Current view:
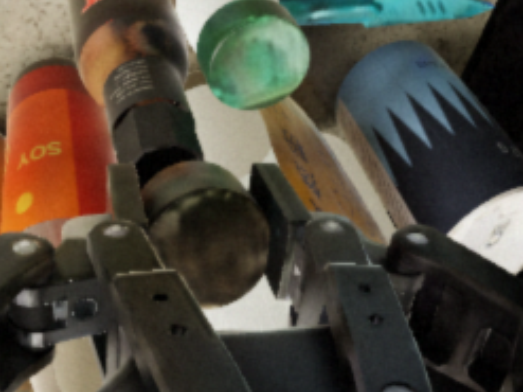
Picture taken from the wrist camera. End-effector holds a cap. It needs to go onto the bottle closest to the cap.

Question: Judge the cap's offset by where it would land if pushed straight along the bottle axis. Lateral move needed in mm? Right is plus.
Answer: -5 mm
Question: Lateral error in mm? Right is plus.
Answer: 5 mm
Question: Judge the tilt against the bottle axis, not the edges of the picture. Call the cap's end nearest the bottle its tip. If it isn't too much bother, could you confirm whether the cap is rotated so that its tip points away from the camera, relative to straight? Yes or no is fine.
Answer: Yes
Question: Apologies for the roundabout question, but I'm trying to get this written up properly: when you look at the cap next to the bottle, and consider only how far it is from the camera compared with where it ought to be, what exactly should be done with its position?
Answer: Move it farther from the camera
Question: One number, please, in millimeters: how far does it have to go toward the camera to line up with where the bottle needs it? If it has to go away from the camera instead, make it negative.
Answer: -6 mm
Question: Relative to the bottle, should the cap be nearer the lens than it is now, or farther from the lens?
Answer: Farther
